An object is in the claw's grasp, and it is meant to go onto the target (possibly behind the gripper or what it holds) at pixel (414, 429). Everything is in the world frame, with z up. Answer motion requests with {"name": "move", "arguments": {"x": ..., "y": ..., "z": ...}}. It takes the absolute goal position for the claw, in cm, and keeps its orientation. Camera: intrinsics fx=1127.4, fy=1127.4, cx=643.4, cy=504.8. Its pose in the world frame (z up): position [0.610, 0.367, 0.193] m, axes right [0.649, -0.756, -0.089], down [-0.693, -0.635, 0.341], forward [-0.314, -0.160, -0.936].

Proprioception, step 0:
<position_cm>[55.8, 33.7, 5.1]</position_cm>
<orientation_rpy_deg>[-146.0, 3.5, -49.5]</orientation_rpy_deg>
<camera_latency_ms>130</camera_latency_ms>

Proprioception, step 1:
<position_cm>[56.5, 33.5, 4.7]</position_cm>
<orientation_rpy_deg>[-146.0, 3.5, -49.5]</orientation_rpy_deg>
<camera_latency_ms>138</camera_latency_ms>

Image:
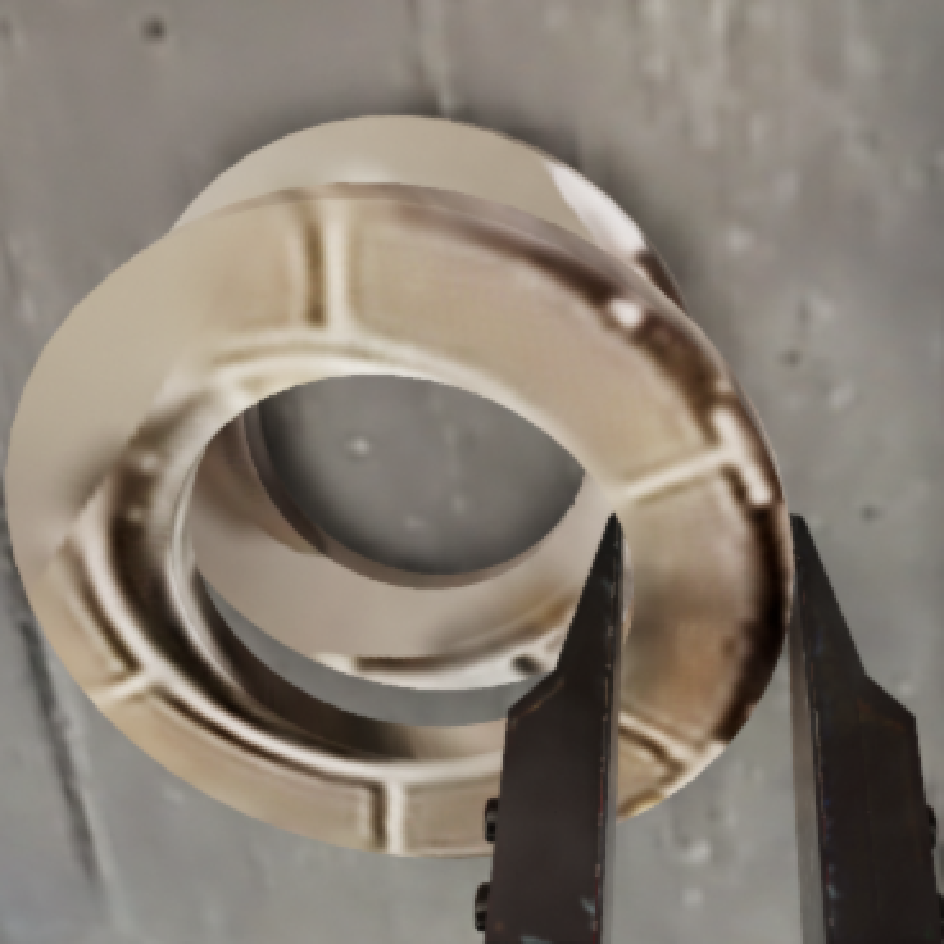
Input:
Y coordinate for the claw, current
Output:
33.5
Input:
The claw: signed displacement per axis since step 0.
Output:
[0.7, -0.2, -0.4]
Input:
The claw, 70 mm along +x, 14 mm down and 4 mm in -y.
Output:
{"name": "move", "arguments": {"x": 63.5, "y": 33.1, "z": 3.3}}
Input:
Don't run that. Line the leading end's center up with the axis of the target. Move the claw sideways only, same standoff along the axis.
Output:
{"name": "move", "arguments": {"x": 56.1, "y": 34.8, "z": 4.7}}
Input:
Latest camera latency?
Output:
138 ms
